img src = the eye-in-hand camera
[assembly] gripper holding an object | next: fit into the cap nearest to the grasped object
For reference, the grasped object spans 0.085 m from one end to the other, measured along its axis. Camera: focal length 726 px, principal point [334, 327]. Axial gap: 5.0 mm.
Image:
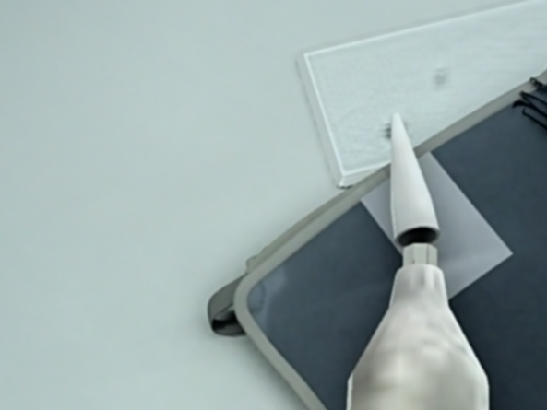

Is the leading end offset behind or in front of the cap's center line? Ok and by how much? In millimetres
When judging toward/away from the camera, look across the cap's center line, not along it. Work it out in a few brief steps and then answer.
Leading end at [419, 251], cap at [417, 237]
Gap along the axis ≈ 5.0 mm
Pushed straight in, it lands at [417, 238]
Its miss has a component of 1.0 px away from the viewer
Scale that way ≈ 1.37 px/mm
Offset = 1.0 / 1.37 = 0.7 mm
=> 0.7 mm behind

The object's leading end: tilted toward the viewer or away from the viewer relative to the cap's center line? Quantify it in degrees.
2° away

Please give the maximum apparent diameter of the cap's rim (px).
39

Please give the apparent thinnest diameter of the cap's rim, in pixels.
18

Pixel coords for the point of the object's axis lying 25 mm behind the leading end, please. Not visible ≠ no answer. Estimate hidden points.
[418, 319]

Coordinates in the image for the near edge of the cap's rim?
[415, 228]

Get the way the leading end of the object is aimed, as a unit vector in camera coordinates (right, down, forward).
[0.06, -0.92, 0.38]

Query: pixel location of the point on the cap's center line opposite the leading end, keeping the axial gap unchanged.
[419, 250]
